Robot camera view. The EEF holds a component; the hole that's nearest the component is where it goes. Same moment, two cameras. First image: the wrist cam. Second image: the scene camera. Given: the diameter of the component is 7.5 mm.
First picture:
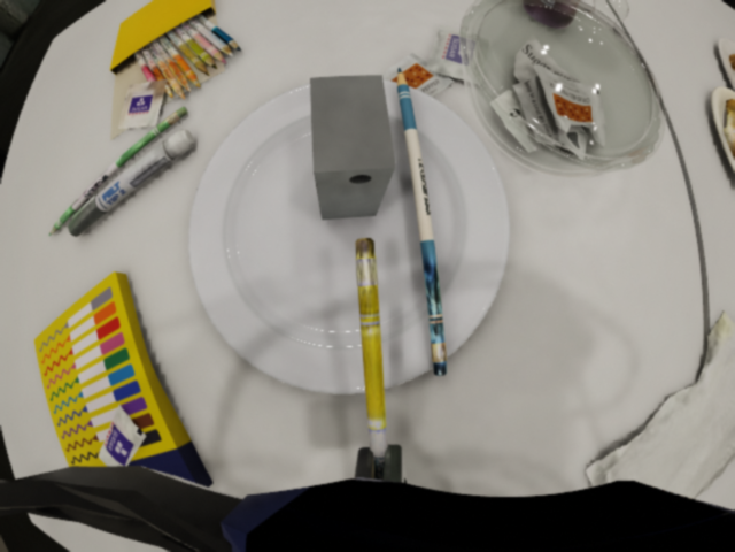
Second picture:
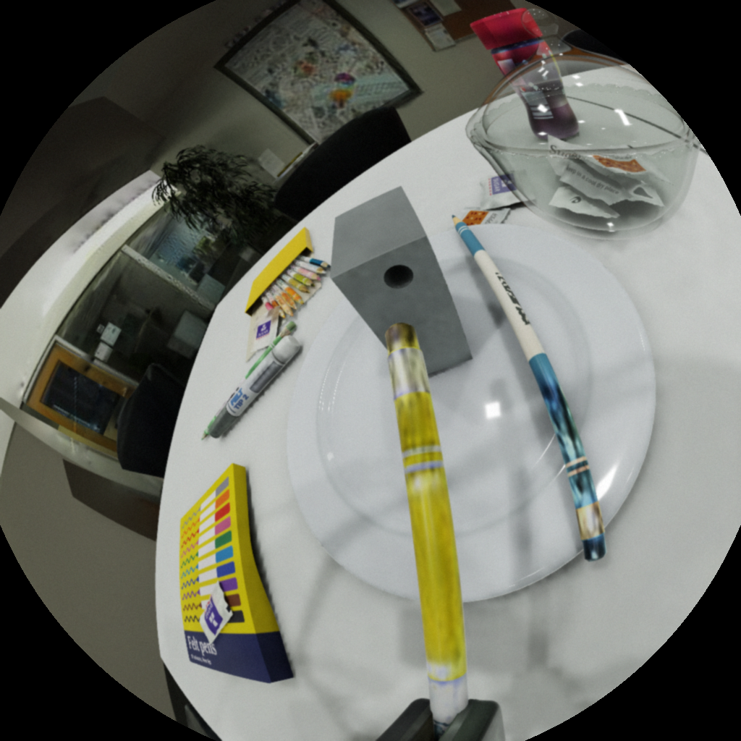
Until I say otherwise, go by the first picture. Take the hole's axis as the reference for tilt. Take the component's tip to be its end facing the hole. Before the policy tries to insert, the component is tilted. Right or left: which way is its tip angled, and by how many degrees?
Right, 2 degrees
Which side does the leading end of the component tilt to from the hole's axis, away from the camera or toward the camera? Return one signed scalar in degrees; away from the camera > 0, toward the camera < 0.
-6
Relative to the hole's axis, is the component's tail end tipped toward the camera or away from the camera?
Away
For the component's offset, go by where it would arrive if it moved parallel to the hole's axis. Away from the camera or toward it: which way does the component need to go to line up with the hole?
away
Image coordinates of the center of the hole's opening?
(360, 179)
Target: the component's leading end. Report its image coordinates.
(364, 238)
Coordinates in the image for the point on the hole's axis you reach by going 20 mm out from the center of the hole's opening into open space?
(365, 227)
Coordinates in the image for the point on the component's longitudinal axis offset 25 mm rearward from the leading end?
(369, 308)
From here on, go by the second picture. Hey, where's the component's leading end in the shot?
(399, 329)
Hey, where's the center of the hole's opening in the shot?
(398, 277)
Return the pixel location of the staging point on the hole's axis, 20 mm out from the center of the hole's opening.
(409, 324)
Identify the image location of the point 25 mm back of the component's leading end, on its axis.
(419, 440)
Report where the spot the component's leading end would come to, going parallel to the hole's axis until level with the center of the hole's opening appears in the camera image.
(387, 265)
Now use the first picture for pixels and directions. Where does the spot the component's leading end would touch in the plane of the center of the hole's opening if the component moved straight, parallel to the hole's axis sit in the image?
(358, 174)
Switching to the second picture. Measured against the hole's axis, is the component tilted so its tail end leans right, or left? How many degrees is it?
1° right
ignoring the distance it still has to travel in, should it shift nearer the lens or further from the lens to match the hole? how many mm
further from the lens, 4.8 mm
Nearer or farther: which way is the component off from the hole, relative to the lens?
Nearer
